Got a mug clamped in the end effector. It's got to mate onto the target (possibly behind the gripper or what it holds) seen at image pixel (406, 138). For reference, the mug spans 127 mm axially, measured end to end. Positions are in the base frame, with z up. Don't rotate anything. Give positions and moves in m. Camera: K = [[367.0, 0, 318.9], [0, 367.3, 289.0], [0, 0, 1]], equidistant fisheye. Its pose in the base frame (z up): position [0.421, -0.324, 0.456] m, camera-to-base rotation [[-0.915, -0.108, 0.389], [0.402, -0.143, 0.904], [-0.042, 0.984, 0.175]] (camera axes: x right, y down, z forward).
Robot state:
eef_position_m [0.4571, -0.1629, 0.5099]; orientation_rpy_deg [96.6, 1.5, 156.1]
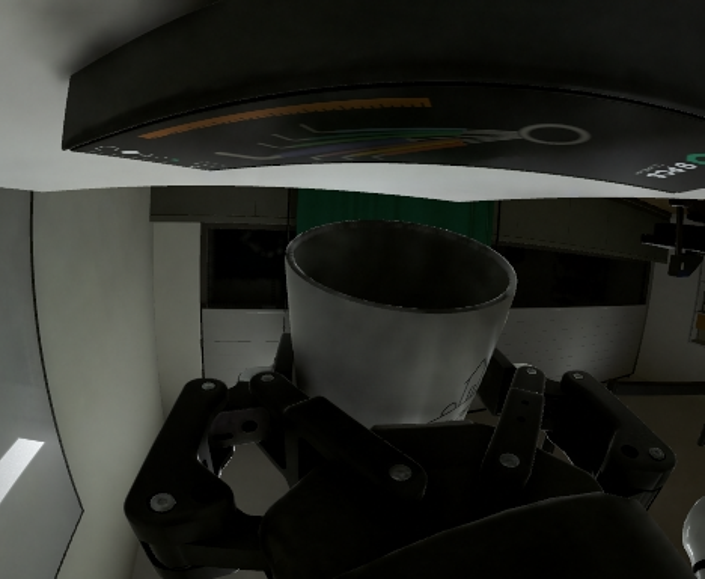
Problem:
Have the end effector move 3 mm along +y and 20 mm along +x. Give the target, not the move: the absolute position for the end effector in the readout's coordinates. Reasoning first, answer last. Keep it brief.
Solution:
Now at [0.4571, -0.1629, 0.5099]
Move by [0.0200, 0.0030, 0.0000]
x: 0.4571 + 0.0200 = 0.4771
y: -0.1629 + 0.0030 = -0.1599
z: 0.5099 + 0.0000 = 0.5099
Answer: [0.4771, -0.1599, 0.5099]
